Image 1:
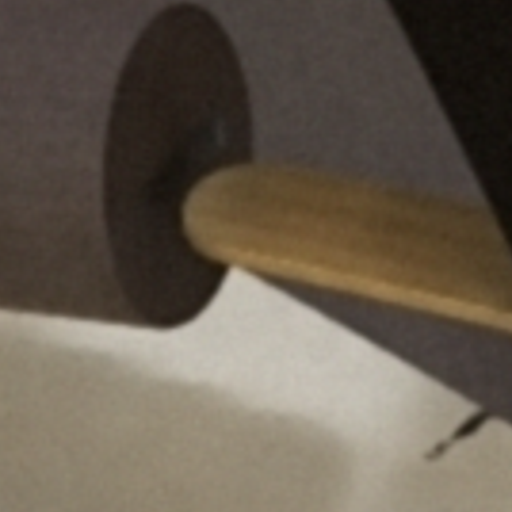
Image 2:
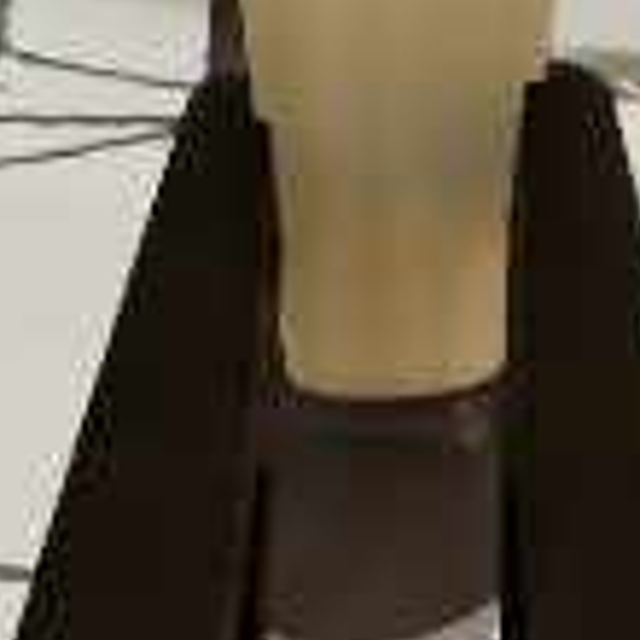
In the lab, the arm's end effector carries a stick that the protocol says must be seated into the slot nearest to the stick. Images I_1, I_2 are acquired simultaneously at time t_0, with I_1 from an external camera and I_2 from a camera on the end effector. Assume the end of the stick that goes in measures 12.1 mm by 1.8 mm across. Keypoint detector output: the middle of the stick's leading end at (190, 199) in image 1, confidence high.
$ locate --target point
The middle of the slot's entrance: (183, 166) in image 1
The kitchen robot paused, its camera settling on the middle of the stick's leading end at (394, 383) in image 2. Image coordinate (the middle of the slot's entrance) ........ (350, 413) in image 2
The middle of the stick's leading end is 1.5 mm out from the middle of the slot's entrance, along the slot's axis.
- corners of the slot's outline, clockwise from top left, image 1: (213, 118), (218, 145), (151, 216), (146, 188)
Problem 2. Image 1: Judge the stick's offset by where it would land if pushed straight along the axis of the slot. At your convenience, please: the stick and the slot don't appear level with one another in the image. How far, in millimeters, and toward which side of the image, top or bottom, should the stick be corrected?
Toward the top, 2.6 mm
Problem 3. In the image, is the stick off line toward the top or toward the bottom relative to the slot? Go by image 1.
Toward the bottom
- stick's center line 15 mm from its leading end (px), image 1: (362, 236)
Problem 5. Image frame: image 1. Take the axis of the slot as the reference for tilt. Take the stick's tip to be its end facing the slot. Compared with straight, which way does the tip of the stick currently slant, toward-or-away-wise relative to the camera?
Toward the camera
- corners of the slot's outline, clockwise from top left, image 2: (240, 386), (463, 397), (461, 440), (238, 429)
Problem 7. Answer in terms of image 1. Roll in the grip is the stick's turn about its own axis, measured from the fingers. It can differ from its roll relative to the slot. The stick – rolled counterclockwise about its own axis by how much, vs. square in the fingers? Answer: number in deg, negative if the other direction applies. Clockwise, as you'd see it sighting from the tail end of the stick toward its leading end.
+6
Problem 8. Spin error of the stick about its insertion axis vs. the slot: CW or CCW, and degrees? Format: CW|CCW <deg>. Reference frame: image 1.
CCW 7
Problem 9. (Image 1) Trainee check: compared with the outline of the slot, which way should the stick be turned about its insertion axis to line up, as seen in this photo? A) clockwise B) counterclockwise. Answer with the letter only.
A
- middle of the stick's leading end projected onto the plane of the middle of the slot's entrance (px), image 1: (173, 197)
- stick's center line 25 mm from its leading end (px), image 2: (395, 247)
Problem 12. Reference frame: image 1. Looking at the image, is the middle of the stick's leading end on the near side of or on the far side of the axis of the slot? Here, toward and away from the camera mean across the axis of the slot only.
near side
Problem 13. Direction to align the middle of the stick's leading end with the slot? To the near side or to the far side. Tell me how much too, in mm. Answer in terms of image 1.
1.3 mm to the far side
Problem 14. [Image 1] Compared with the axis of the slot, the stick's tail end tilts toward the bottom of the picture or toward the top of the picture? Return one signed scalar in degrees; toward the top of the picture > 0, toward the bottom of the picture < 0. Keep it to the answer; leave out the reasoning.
-6
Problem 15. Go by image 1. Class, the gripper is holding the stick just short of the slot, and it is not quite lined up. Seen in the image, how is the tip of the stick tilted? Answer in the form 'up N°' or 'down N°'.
up 6°
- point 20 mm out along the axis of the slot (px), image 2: (343, 358)
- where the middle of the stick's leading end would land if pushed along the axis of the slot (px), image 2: (394, 387)
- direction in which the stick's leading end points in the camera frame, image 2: [-0.05, 0.43, 0.90]
